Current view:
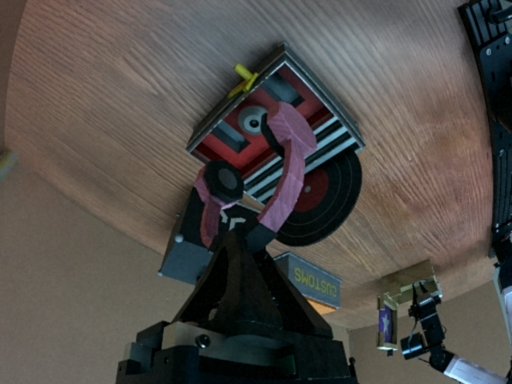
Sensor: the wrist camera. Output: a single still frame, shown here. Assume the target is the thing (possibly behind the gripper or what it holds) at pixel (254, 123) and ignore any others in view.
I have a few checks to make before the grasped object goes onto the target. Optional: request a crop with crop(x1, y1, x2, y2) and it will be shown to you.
crop(190, 80, 340, 230)
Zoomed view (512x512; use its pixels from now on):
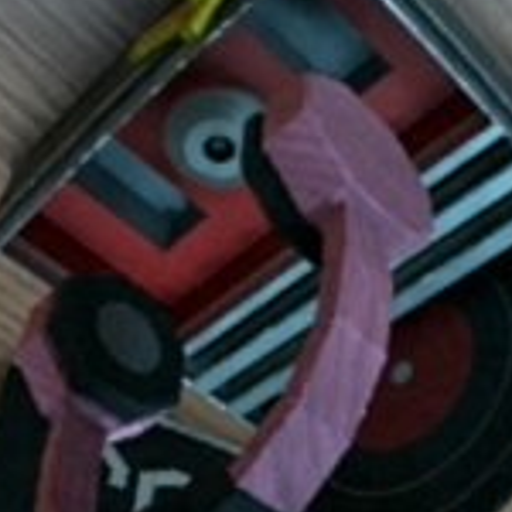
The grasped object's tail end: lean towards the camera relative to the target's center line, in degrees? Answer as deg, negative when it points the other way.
0
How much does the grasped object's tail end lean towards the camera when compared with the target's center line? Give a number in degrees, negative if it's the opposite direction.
0
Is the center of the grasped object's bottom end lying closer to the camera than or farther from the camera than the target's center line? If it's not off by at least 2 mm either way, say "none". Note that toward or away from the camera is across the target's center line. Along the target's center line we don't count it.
closer
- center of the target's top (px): (219,149)
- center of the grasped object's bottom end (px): (216,224)
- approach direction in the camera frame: [0.07, -0.73, 0.69]
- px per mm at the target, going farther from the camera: 2.7
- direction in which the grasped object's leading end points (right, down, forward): [0.08, -0.73, 0.68]
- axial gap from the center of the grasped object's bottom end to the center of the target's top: 46.3 mm
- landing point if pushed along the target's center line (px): (227,139)
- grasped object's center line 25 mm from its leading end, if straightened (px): (208,282)
